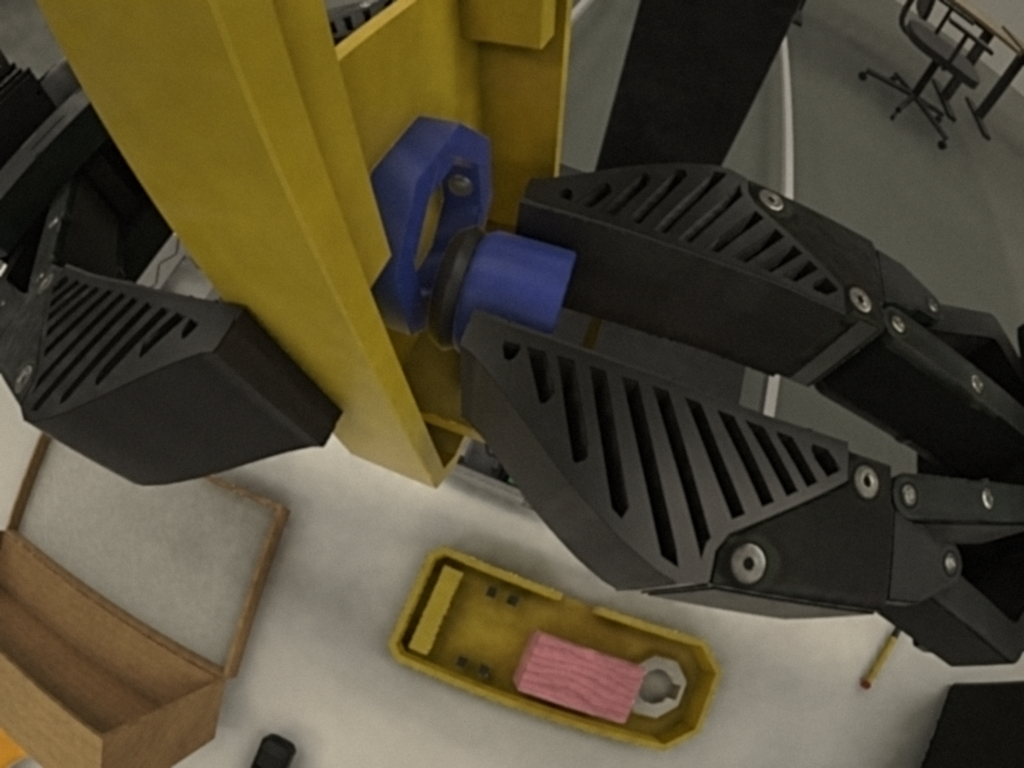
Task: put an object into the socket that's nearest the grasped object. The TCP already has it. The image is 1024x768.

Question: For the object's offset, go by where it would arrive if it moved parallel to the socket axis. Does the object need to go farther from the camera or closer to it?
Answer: Farther from the camera, by 1.6 mm.
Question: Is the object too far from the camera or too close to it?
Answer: Too close to the camera, by 1.6 mm.
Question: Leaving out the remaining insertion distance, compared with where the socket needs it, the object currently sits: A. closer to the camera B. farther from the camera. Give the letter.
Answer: A
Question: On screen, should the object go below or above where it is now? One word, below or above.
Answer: above
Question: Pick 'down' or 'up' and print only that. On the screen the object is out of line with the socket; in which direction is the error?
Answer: down
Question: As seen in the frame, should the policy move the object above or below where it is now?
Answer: Above
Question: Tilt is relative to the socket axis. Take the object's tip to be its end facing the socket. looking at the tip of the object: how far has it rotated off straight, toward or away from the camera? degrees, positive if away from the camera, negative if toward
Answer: -7°
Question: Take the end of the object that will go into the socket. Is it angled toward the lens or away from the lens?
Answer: Toward the lens
